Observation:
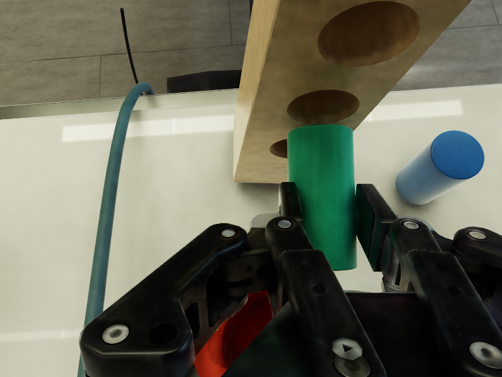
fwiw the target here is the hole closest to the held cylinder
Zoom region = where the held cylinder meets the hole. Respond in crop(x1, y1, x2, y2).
crop(190, 20, 450, 280)
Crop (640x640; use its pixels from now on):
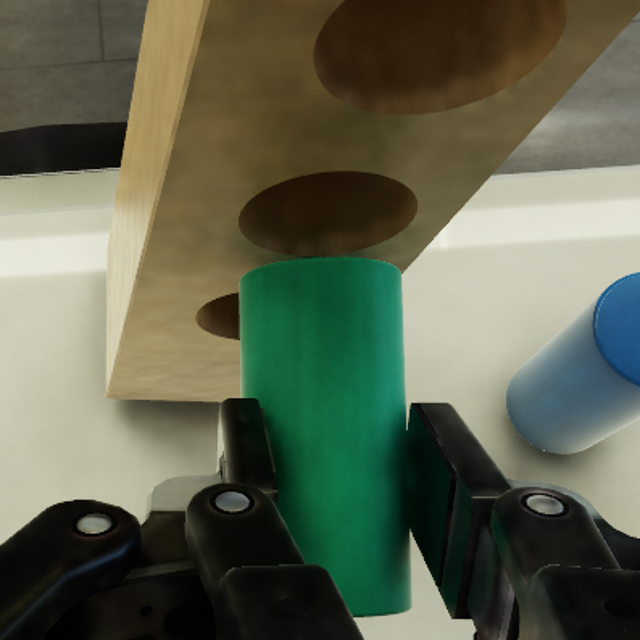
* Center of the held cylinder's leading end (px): (319, 276)
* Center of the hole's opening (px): (326, 217)
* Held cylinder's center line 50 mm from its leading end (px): (325, 547)
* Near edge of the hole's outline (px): (324, 172)
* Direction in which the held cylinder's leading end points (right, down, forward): [-0.01, -1.00, 0.09]
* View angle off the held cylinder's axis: 77°
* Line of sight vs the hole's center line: 63°
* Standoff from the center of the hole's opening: 5.9 mm
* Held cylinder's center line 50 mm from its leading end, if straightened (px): (335, 545)
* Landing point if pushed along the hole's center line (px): (317, 247)

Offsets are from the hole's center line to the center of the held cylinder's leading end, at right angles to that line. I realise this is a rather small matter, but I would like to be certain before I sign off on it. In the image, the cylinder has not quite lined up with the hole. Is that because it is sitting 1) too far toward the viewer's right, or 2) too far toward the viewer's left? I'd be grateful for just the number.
2

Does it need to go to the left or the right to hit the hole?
right

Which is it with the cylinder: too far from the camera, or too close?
Too far from the camera, 11.6 mm.

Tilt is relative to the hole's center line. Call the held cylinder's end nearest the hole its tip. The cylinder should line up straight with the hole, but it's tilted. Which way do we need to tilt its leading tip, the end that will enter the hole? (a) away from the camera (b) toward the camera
a

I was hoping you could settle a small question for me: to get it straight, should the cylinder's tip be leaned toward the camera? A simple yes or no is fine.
No

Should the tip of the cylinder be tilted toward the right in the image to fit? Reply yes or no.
no

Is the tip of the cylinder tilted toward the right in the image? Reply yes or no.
yes
